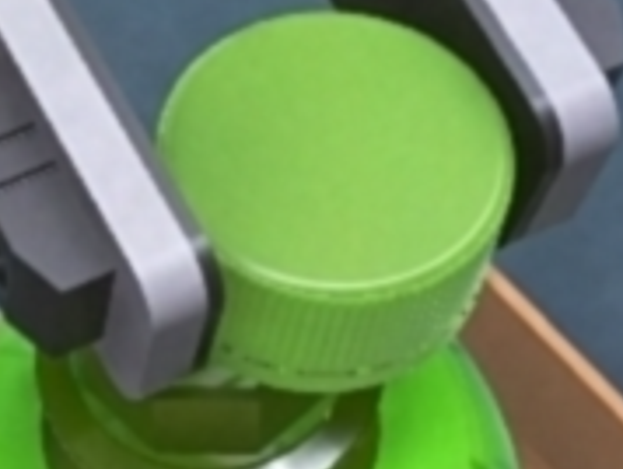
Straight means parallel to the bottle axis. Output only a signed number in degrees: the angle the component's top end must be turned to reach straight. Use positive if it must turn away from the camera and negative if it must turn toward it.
-3

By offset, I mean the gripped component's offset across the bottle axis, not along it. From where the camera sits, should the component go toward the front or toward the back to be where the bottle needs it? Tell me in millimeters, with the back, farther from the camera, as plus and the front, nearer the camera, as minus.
-2.7 mm

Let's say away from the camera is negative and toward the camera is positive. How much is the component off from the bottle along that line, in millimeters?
-2.7 mm

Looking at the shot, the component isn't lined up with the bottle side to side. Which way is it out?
Right

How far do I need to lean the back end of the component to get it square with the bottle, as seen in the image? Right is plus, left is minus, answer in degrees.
-5°

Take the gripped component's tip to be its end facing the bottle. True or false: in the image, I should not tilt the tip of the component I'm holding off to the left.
True
